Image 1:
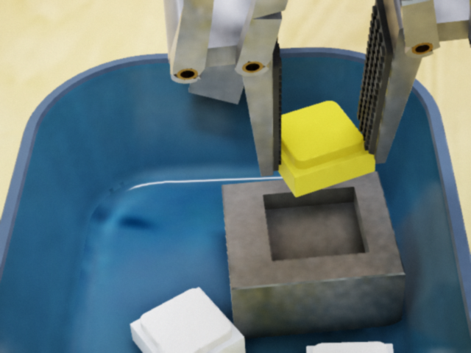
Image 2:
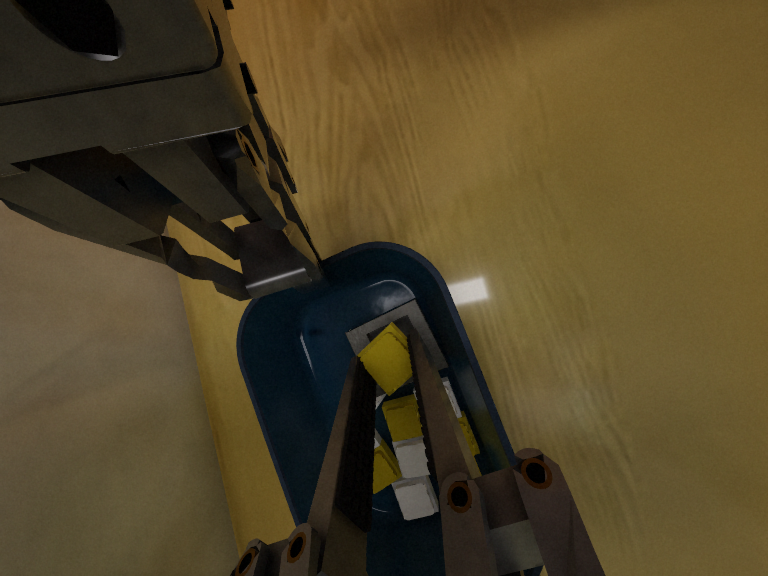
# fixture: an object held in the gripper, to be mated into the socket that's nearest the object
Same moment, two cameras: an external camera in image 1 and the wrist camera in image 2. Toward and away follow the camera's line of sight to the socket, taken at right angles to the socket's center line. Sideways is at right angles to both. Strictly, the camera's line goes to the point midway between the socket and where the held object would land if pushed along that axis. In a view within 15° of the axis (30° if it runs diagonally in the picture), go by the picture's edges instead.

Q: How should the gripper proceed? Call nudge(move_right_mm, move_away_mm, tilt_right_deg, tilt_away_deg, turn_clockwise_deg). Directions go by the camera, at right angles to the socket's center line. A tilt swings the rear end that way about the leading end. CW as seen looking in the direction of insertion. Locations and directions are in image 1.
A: nudge(-1.0, -1.4, 1, 1, 18)
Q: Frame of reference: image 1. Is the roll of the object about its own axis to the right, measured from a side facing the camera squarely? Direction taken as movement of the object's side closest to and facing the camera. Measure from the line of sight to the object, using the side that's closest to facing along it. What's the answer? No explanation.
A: yes
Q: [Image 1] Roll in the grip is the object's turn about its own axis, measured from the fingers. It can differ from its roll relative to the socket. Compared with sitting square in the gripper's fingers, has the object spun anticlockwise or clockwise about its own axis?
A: anticlockwise
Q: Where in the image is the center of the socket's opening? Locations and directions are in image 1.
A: (314, 222)
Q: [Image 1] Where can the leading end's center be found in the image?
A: (316, 158)
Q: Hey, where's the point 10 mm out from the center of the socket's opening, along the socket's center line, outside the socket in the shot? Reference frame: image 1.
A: (314, 203)
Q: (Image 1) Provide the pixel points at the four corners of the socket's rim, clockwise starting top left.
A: (262, 194), (354, 186), (369, 252), (271, 261)
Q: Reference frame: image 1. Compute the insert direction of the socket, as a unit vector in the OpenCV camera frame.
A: [0.05, 0.75, 0.66]
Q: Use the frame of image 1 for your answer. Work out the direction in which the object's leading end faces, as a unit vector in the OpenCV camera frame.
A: [0.07, 0.74, 0.67]
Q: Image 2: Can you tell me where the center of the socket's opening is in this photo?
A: (396, 345)
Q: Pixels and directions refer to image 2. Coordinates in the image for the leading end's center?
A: (391, 355)
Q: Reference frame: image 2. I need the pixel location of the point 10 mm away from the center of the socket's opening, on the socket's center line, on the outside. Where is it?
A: (395, 349)
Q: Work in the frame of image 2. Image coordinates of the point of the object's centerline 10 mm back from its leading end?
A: (389, 360)
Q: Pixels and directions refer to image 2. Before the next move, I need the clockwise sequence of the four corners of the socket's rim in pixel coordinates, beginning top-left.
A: (366, 334), (407, 314), (428, 357), (386, 376)
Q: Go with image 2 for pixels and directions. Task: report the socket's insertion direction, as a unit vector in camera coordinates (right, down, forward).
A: [0.17, -0.01, 0.99]
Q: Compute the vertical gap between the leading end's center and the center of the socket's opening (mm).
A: 31.2
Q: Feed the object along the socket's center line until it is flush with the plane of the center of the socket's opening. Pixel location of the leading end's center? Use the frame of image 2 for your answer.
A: (397, 343)
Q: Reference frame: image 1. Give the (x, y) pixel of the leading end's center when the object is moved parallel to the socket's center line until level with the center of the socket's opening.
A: (316, 219)
